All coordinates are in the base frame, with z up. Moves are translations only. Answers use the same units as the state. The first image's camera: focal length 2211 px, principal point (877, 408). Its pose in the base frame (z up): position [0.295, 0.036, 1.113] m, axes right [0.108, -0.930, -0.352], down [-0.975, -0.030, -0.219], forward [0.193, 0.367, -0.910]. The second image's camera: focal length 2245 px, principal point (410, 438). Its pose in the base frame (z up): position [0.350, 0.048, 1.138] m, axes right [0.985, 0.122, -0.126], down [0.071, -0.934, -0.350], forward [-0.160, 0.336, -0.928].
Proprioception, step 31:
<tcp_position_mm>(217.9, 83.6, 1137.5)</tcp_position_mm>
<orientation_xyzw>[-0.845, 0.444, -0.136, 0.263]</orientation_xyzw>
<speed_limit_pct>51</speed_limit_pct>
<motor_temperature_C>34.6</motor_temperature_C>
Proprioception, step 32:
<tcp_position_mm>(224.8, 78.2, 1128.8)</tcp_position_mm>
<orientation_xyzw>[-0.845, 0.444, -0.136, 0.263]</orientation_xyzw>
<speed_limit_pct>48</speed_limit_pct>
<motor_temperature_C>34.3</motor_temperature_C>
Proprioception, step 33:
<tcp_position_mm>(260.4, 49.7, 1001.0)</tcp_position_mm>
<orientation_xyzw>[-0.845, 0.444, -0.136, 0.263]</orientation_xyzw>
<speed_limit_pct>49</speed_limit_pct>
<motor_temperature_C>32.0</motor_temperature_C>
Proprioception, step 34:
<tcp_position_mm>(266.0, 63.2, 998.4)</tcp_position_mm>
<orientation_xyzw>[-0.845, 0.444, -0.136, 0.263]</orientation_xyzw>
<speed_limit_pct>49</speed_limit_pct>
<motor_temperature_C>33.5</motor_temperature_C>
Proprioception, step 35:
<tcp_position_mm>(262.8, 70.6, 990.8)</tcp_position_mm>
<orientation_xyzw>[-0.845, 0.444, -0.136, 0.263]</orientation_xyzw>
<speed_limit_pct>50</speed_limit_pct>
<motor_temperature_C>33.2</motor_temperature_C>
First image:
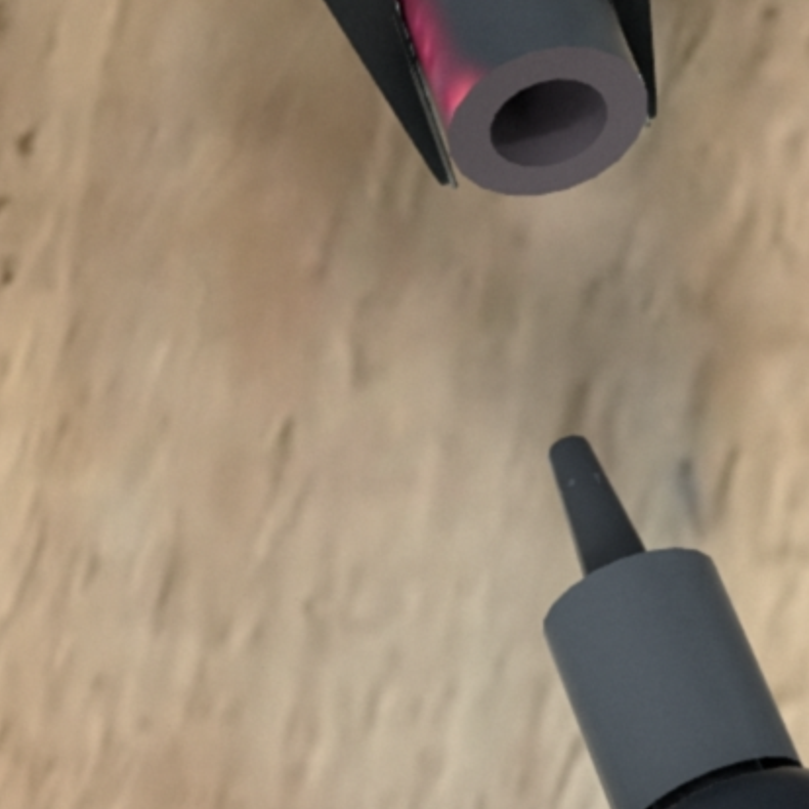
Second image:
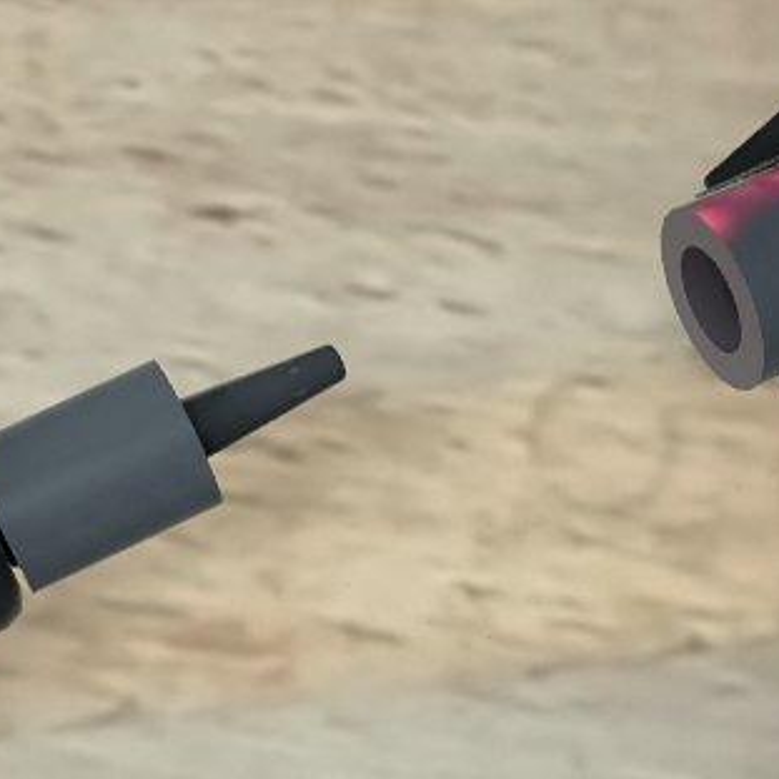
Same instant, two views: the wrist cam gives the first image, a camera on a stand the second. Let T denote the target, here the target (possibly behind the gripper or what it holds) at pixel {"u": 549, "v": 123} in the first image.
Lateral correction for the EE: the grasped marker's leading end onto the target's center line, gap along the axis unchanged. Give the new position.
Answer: (264.9, 65.7, 986.1)
